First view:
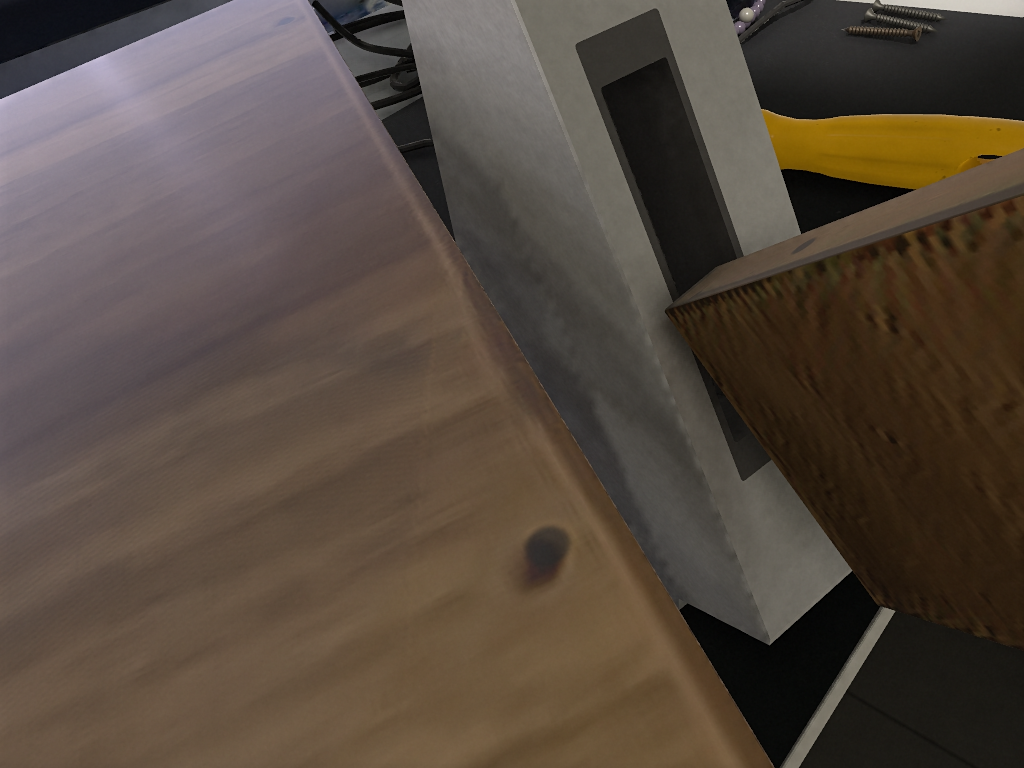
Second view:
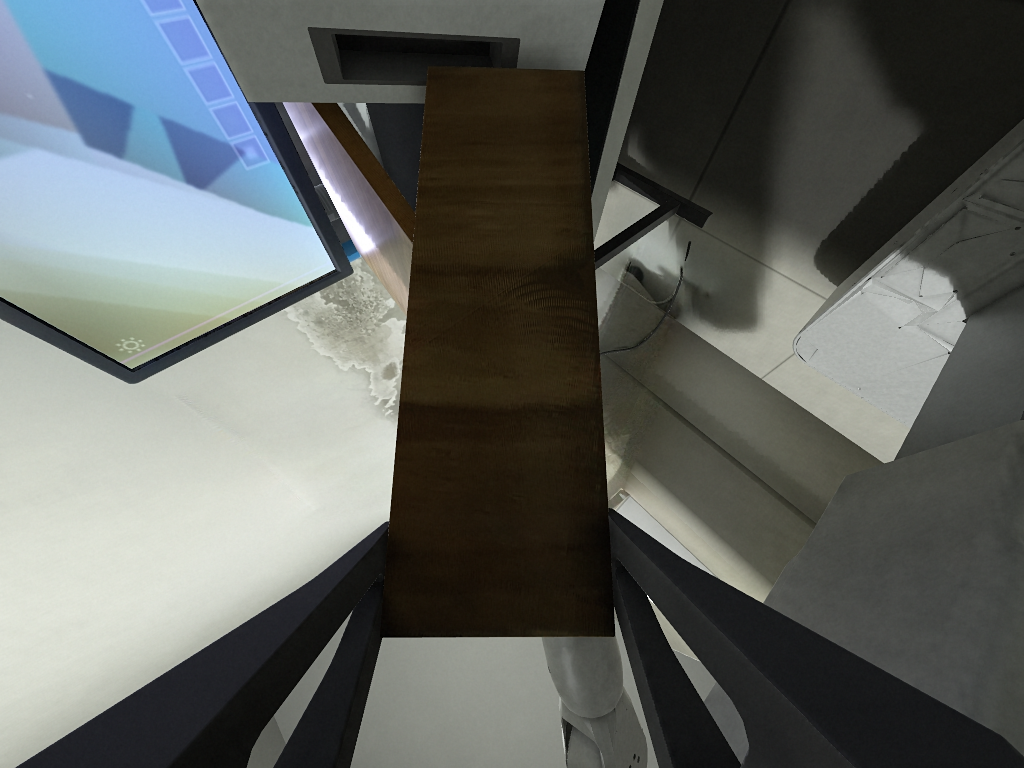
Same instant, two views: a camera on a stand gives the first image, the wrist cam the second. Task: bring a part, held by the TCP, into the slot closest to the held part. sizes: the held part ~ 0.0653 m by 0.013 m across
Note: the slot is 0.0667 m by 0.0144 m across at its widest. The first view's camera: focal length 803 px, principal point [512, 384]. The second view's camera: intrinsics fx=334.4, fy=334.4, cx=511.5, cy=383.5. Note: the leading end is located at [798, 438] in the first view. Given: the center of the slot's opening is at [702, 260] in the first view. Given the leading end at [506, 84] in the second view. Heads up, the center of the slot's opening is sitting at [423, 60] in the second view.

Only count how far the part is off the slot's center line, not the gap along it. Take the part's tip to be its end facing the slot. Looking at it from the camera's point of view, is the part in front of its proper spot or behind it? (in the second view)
behind
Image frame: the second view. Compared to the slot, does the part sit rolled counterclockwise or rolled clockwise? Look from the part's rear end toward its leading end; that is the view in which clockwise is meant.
Counterclockwise
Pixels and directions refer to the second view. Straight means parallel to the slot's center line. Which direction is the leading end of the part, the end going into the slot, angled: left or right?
right
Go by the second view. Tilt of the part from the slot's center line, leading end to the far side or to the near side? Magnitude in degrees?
Near side, 1.5°
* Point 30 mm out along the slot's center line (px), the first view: [844, 251]
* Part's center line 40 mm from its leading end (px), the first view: [987, 443]
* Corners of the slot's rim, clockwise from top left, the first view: [599, 87], [666, 56], [788, 404], [735, 443]
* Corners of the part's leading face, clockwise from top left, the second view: [427, 64], [584, 69], [577, 102], [433, 98]
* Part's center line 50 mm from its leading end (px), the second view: [505, 180]
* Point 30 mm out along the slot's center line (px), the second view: [435, 109]
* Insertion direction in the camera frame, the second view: [-0.24, -0.92, 0.30]
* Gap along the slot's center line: 10.3 mm
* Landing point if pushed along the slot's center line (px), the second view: [500, 69]
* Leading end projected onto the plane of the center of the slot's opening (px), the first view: [755, 430]
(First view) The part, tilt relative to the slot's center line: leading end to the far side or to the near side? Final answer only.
Far side
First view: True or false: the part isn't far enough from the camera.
False
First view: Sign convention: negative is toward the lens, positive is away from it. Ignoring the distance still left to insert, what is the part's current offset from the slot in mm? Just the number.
16.1
